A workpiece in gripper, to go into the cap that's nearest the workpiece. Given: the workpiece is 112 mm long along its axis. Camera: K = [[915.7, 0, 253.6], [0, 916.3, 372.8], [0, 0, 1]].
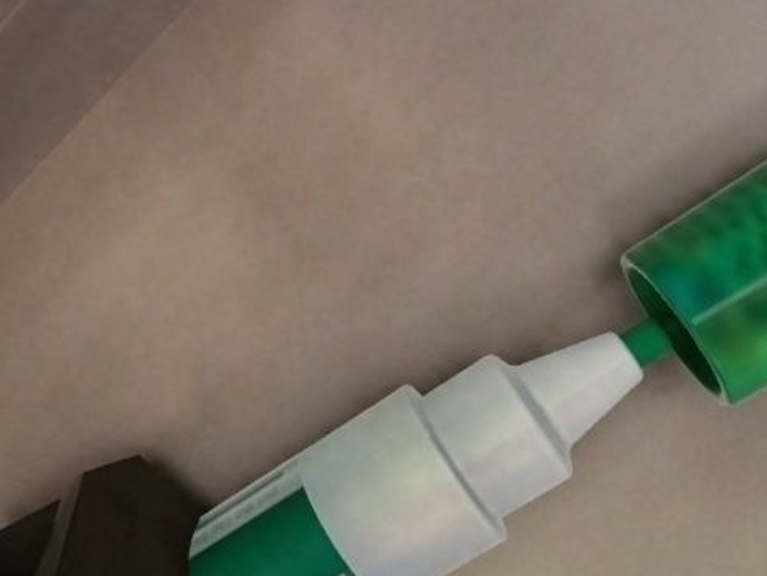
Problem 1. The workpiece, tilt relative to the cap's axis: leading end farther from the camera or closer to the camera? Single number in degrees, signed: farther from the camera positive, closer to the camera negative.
0

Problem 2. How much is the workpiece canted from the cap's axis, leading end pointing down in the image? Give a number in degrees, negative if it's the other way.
-1

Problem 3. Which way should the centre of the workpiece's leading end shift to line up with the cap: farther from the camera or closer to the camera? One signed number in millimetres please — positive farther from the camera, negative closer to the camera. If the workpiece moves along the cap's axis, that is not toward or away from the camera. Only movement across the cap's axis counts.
2.2
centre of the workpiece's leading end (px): (663, 331)
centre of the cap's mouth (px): (672, 330)
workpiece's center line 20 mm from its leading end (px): (474, 448)
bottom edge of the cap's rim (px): (718, 395)
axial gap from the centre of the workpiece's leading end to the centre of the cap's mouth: 1.0 mm
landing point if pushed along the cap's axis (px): (673, 325)
